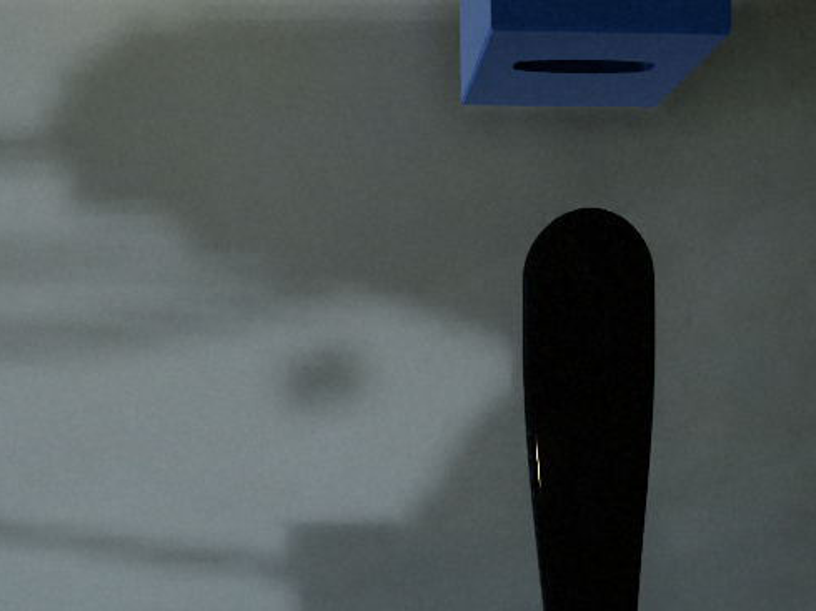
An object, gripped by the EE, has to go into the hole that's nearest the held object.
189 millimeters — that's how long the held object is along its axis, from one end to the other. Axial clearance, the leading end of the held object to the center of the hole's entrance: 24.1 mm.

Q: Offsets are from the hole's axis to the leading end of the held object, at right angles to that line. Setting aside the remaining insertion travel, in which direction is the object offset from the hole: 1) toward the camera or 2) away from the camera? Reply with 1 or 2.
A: 1
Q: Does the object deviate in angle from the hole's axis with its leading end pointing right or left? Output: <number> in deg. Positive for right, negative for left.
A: 1
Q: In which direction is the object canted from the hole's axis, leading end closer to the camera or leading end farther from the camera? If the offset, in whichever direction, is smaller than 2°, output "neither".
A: Closer
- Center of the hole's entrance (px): [583, 66]
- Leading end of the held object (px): [589, 208]
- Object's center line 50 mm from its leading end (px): [585, 548]
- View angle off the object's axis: 83°
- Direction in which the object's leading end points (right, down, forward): [-0.01, -0.99, -0.14]
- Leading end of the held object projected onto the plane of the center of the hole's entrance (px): [588, 37]
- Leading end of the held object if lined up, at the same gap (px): [584, 224]
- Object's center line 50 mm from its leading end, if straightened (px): [590, 552]
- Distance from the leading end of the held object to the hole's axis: 12.1 mm
